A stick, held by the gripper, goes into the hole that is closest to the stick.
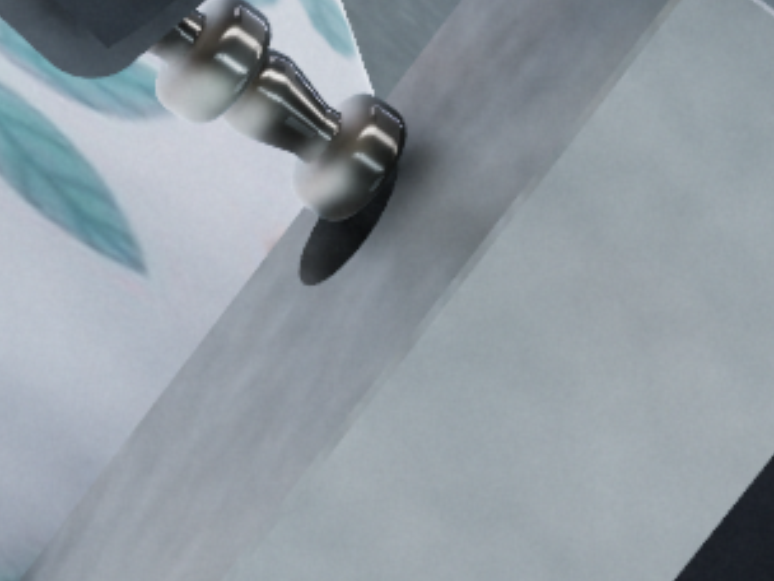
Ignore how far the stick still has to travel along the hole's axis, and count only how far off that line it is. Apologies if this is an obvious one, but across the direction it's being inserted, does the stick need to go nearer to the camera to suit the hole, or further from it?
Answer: further
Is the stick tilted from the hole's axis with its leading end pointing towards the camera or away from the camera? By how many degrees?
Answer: 0 deg
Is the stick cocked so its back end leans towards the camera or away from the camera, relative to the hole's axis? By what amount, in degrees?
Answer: 0 deg
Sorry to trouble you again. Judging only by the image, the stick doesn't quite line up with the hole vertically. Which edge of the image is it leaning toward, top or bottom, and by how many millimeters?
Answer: Top, 4.7 mm
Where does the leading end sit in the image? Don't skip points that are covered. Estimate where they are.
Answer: (372, 174)
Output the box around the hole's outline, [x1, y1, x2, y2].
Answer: [299, 152, 397, 285]
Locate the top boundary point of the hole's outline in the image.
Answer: (393, 154)
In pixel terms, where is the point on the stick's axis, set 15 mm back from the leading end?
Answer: (244, 82)
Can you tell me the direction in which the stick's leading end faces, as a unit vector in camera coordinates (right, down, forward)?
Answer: [0.77, 0.55, 0.32]
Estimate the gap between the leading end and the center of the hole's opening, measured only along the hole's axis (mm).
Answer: 1.4
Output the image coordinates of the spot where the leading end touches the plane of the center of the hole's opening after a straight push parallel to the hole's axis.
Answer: (384, 182)
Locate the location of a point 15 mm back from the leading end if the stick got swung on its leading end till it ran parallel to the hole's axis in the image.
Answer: (243, 83)
